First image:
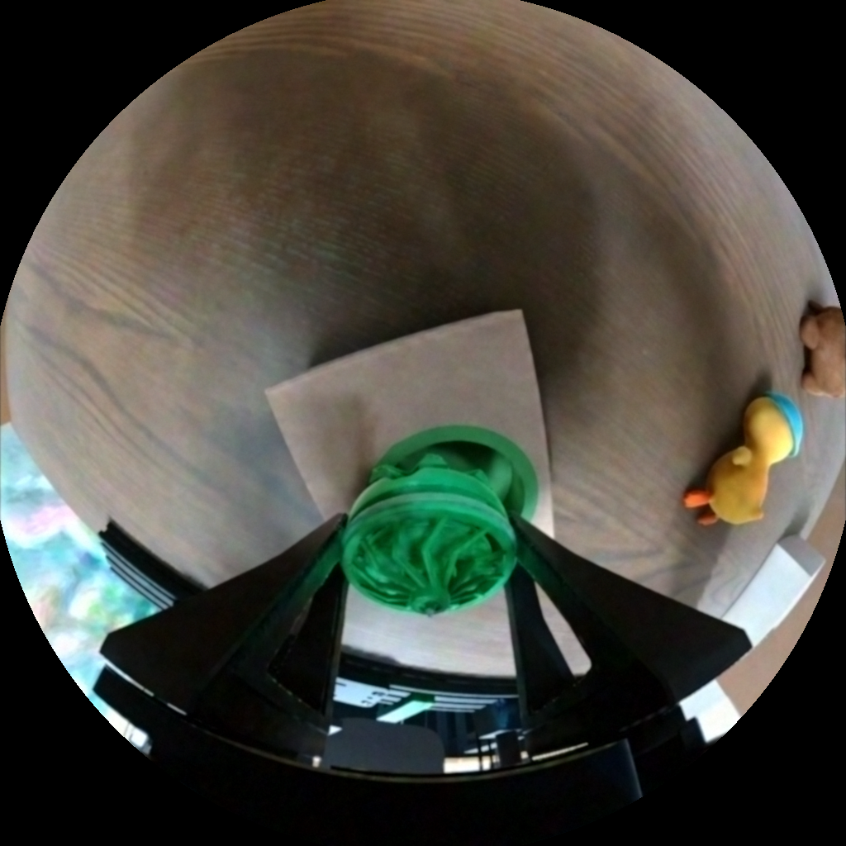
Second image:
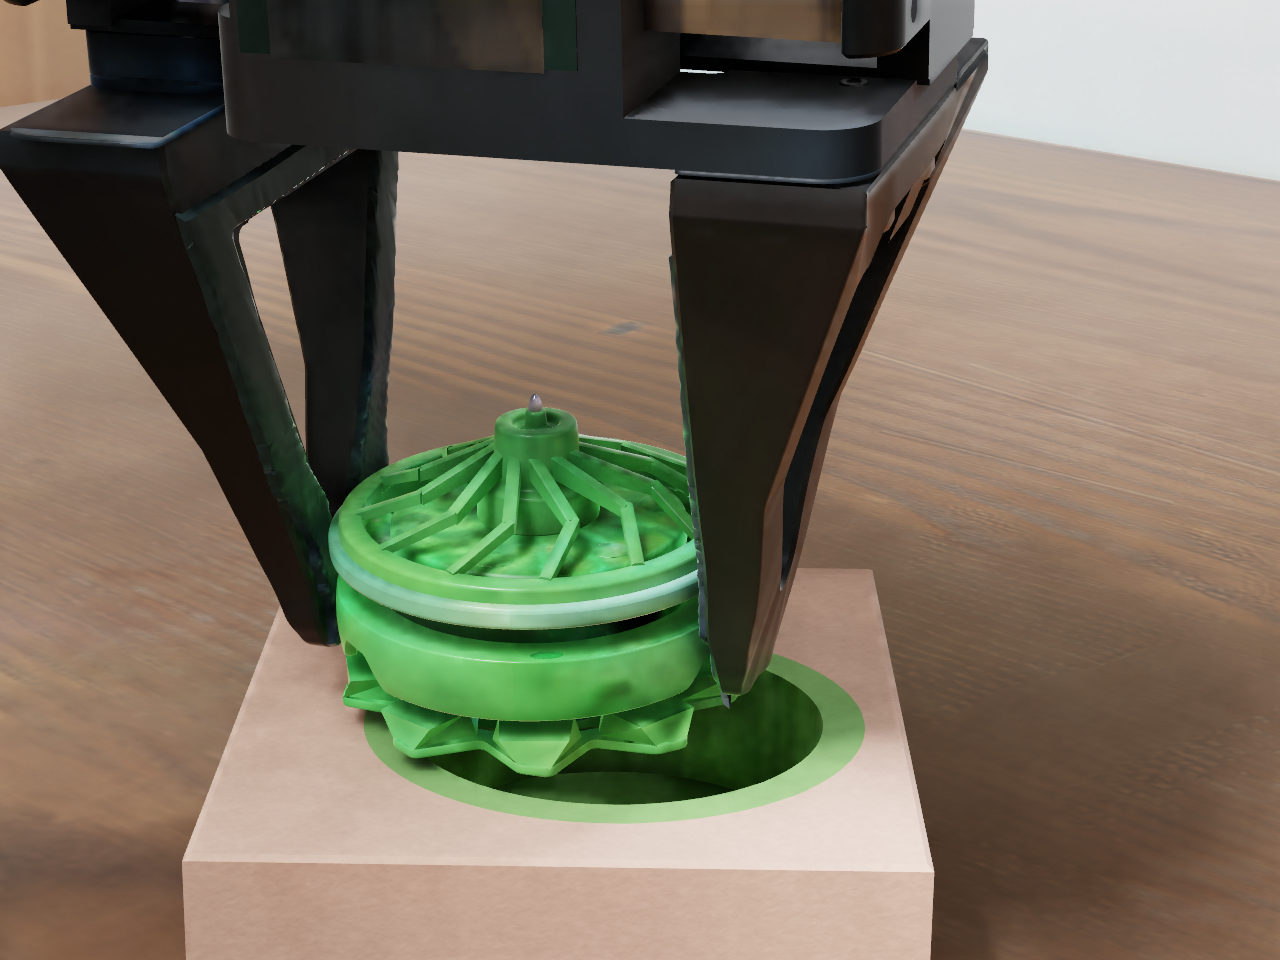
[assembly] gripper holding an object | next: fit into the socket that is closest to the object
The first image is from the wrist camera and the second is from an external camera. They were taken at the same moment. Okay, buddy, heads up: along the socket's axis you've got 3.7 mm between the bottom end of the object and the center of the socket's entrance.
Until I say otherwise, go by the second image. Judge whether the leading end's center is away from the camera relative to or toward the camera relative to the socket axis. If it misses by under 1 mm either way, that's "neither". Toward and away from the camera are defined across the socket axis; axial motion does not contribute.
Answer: Away

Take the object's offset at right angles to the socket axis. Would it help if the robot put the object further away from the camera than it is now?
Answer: No

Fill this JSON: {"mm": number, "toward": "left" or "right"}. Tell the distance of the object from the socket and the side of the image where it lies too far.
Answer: {"mm": 9, "toward": "left"}

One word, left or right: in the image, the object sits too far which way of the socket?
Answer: left

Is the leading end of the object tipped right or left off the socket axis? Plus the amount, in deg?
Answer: Right, 2°

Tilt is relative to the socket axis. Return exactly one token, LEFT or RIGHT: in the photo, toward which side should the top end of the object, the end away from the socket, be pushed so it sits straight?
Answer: RIGHT

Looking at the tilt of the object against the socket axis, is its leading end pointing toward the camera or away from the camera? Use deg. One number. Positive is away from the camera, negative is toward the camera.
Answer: 5
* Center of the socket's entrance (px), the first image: (453, 508)
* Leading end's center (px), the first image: (427, 516)
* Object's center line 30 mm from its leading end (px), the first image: (429, 589)
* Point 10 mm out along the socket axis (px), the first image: (455, 526)
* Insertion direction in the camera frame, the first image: [-0.01, -0.33, 0.94]
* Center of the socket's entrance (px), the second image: (613, 718)
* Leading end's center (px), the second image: (543, 683)
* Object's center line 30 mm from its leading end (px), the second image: (536, 460)
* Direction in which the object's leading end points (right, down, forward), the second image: [0.01, 0.92, 0.38]
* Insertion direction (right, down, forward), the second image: [-0.01, 0.95, 0.30]
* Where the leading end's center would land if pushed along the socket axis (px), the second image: (543, 710)
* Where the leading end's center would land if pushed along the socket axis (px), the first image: (426, 510)
